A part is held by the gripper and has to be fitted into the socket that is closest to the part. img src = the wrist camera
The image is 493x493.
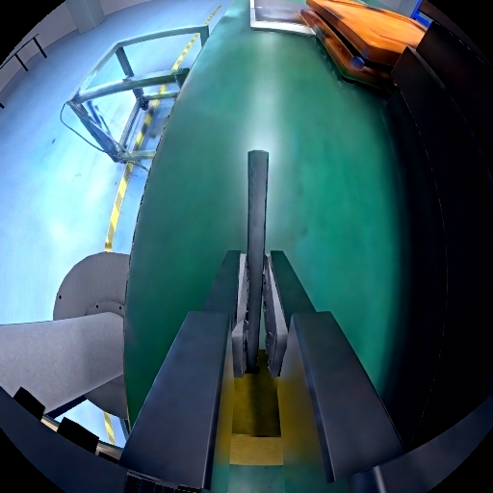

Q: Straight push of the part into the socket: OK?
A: No. Swing the part's tail end 5.7° right and 10.1° towards the camera, pivoting on its leading end. Then guide it straight in.
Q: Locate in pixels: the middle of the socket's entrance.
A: (251, 369)
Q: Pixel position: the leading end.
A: (251, 369)
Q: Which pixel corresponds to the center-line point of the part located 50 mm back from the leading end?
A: (256, 242)
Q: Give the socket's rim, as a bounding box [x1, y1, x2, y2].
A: [242, 365, 259, 374]
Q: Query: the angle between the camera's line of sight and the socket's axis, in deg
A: 41.0°
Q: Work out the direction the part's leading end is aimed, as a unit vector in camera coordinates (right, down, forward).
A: [-0.03, 1.00, 0.09]
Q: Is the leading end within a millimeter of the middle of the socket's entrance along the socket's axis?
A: Yes
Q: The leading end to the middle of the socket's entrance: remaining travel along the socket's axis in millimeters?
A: 0.4 mm
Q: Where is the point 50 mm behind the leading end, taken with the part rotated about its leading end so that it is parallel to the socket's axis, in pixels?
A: (270, 249)
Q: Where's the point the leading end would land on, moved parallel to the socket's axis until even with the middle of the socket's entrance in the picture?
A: (251, 369)
